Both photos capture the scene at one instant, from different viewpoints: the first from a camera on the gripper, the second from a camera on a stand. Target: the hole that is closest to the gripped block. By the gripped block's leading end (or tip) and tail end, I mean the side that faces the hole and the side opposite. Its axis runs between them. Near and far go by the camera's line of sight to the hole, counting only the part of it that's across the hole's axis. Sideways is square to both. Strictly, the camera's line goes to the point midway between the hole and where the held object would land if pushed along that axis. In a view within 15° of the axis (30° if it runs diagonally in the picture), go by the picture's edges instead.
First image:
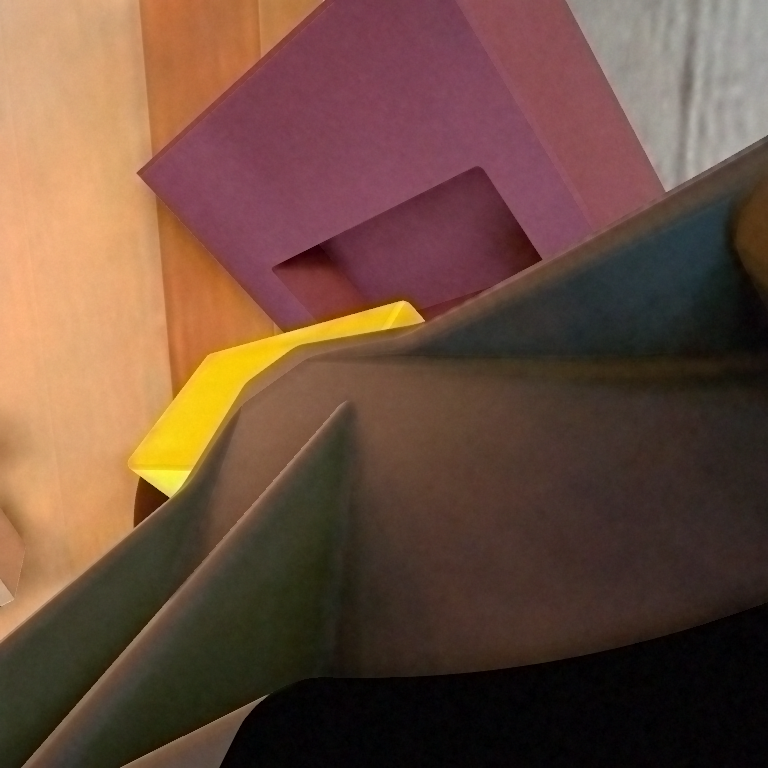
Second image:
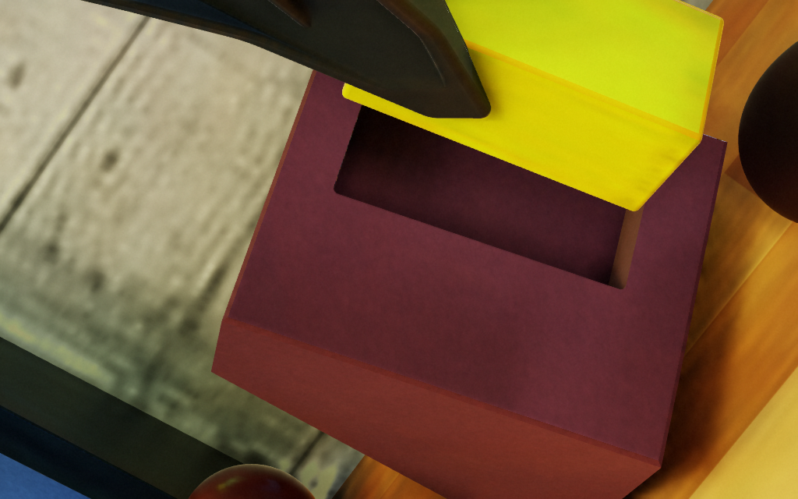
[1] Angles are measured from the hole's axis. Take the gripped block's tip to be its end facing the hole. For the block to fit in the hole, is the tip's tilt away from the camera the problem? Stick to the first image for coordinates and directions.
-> No
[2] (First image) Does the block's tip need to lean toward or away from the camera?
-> It needs to lean away from the camera.
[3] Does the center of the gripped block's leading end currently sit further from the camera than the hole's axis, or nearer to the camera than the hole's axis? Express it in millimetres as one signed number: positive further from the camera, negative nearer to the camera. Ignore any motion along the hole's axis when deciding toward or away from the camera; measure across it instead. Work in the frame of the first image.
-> -7
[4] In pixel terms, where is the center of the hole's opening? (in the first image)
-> [404, 285]
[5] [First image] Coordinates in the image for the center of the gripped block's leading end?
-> [343, 383]
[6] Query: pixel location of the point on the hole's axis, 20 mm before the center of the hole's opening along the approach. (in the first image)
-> [363, 349]
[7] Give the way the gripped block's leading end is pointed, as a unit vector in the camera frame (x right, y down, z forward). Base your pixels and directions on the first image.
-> [0.44, -0.77, 0.47]
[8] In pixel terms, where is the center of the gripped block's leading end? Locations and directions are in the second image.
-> [506, 97]
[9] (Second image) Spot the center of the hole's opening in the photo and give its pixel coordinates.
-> [498, 174]
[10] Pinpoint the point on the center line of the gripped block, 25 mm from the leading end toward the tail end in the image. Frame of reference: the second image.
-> [554, 23]
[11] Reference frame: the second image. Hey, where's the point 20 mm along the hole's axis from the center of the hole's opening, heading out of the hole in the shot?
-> [522, 129]
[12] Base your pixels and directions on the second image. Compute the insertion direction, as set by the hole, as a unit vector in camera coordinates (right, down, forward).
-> [-0.18, 0.40, 0.90]
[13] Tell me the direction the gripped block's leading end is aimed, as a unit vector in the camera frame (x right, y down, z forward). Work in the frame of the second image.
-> [-0.28, 0.43, 0.86]
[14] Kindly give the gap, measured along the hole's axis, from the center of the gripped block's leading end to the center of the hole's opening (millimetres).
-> 33 mm
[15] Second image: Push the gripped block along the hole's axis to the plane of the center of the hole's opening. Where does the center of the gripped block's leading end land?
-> [466, 175]
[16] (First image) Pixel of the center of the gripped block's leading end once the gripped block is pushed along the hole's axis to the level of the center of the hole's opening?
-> [418, 267]
